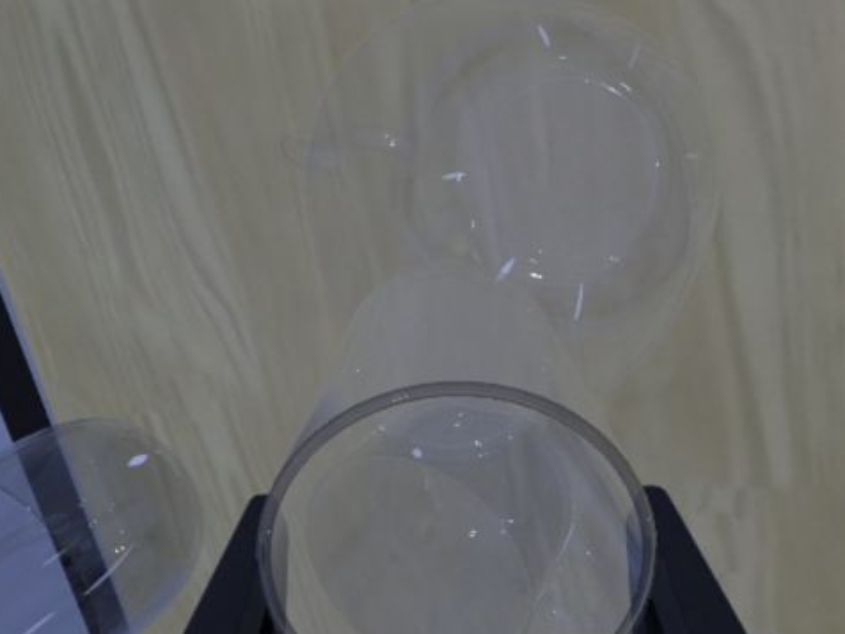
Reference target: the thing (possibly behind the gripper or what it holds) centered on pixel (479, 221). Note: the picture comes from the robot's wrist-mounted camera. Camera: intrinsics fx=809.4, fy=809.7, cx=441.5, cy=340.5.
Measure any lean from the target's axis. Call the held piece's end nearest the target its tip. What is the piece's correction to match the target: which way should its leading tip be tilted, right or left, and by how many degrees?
Right, 26 degrees
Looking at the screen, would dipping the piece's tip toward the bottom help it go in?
No
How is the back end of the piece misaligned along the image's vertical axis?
Tilted up
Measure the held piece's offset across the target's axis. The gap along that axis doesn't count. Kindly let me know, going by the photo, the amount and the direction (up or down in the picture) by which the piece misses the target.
Down, 26.4 mm
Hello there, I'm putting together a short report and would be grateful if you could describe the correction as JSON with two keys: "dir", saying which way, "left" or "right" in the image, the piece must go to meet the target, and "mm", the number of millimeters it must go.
{"dir": "left", "mm": 2.3}
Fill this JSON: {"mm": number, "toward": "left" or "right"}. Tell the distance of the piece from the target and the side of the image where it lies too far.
{"mm": 2.3, "toward": "right"}
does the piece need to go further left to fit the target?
yes
